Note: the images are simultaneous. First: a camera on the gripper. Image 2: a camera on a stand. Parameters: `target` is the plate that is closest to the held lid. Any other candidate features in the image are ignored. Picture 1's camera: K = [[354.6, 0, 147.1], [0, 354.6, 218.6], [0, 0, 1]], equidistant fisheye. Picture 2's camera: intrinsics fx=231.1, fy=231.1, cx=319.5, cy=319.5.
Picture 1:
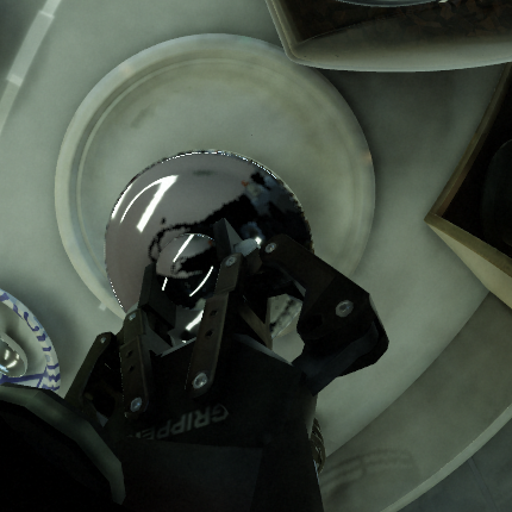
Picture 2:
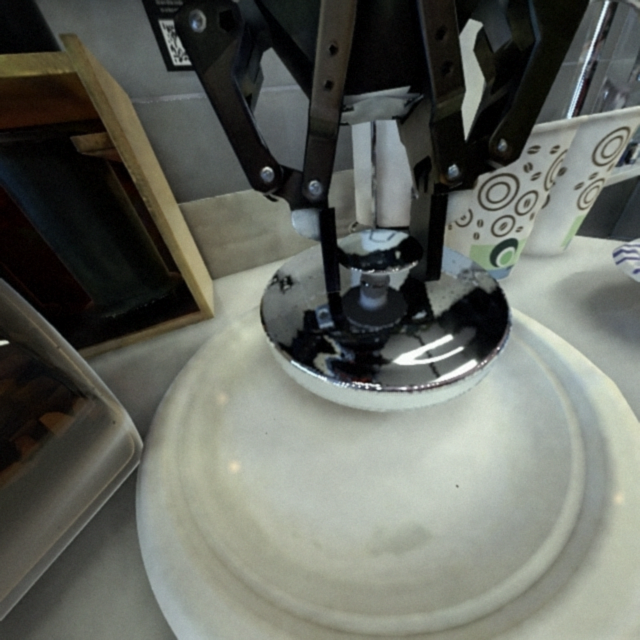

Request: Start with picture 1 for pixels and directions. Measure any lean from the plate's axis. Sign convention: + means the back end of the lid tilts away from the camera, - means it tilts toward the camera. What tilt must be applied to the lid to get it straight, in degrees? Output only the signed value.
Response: +7
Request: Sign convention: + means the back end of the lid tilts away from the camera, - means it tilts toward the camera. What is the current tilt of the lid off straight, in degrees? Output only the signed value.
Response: -7
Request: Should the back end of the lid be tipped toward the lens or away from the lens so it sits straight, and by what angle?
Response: Away from the lens, 7°
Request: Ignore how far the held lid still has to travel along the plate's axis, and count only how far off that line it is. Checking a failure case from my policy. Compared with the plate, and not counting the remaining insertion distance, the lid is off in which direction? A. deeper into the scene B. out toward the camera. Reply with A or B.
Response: A
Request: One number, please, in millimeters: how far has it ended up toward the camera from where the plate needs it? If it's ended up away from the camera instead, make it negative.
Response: -26 mm
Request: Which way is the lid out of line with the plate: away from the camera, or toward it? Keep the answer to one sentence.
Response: It is out of line away from the camera.
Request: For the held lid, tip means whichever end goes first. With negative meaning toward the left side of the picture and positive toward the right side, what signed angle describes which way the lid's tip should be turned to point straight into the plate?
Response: -9°
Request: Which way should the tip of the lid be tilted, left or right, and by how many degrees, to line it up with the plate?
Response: Left, 9 degrees
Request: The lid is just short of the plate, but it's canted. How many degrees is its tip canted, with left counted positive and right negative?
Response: -9°
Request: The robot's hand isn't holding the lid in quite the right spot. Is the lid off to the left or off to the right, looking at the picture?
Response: It's off to the left.
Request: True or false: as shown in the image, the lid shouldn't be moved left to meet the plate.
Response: True
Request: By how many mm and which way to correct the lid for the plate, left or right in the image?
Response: 3 mm right
